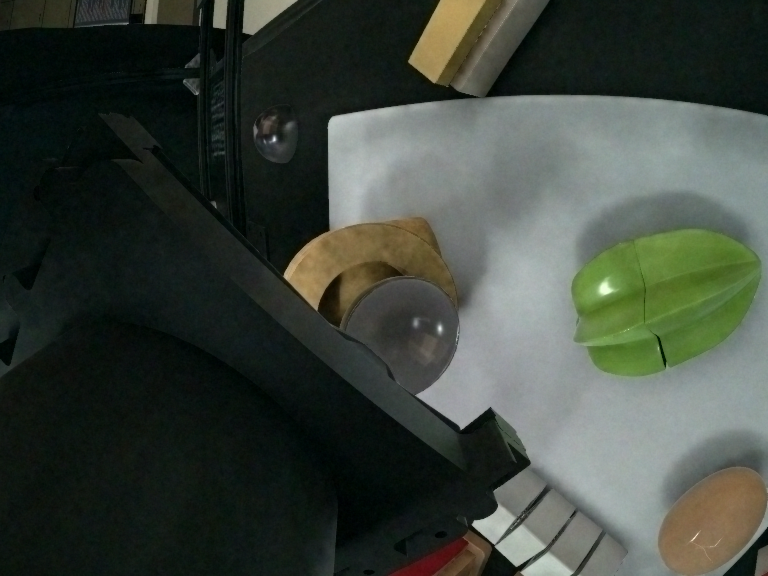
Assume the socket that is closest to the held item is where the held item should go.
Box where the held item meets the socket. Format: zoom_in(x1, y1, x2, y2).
zoom_in(270, 160, 510, 400)
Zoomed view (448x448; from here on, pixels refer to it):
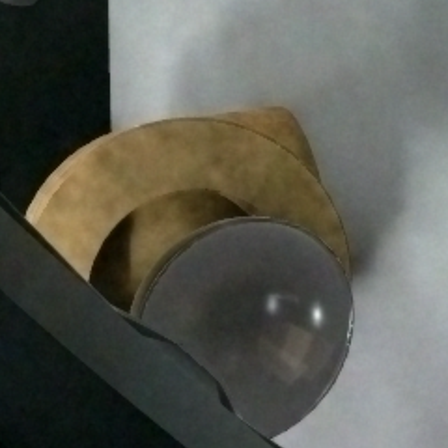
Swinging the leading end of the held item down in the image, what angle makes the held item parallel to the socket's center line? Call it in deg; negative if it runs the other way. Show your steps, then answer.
Leading end at [205, 303]
20 mm back along its center line: [239, 329]
If it were straight, that would be at [231, 322]
The difference has a component of 8.0 px down in the image
At about 4.47 px/mm, that's 8.0 / 4.47 = 1.8 mm
Its rear end leans asin(1.8 / 20) = 5° that way, so its leading end points up in the image
So: +5
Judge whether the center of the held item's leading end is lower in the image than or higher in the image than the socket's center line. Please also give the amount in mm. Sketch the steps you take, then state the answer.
Leading end at [205, 303], socket at [196, 295]
Gap along the axis ≈ 0.6 mm
Pushed straight in, it lands at [204, 303]
Its miss has a component of 8.0 px down in the image
Scale that way ≈ 4.03 px/mm
Offset = 8.0 / 4.03 = 2.0 mm
So: 2.0 mm lower
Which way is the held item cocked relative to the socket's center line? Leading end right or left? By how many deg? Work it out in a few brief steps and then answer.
Leading end at [205, 303]
20 mm back along its center line: [239, 329]
If it were straight, that would be at [231, 322]
The difference has a component of 7.7 px right
At about 4.38 px/mm, that's 7.7 / 4.38 = 1.8 mm
Its rear end leans asin(1.8 / 20) = 5° that way, so its leading end points left
So: 5° left
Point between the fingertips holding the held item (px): [176, 378]
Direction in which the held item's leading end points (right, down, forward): [-0.38, -0.20, 0.90]
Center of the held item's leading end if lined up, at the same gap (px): [196, 296]
